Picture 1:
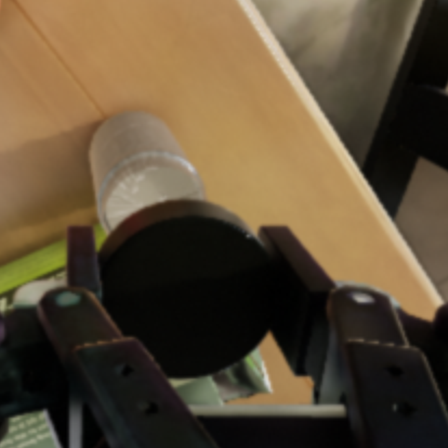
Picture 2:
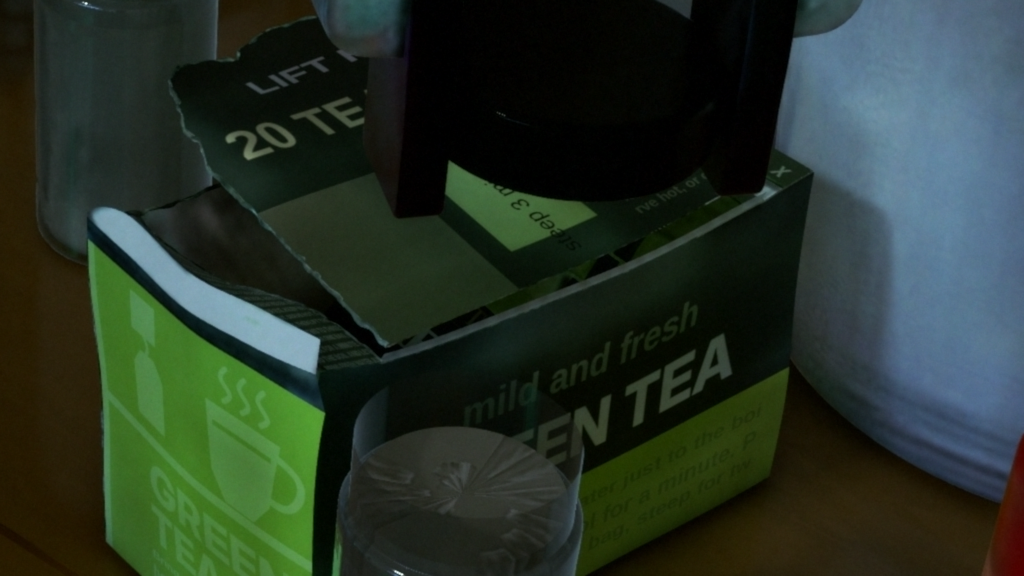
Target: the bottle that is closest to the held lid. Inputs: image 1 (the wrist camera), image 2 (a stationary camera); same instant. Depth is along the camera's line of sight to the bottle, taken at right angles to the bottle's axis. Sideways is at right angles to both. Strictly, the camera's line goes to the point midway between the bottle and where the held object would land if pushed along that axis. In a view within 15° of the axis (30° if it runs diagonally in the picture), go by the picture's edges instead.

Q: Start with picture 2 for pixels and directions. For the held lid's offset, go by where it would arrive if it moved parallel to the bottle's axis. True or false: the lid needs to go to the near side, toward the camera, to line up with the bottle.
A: False

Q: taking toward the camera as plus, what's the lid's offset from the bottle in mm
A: +9.1 mm
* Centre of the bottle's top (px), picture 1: [152, 206]
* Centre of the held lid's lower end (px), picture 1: [178, 280]
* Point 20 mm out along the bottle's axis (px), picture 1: [160, 226]
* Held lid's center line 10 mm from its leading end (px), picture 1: [185, 299]
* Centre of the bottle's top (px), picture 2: [463, 494]
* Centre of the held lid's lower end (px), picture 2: [564, 119]
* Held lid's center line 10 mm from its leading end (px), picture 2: [572, 62]
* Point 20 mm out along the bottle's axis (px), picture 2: [473, 404]
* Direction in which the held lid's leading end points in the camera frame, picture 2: [-0.10, 0.81, 0.58]
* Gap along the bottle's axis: 83.9 mm
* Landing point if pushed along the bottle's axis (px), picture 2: [509, 535]
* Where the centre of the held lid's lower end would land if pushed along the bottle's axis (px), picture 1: [140, 178]

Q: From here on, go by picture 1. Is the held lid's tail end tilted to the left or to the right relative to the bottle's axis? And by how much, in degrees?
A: 0°
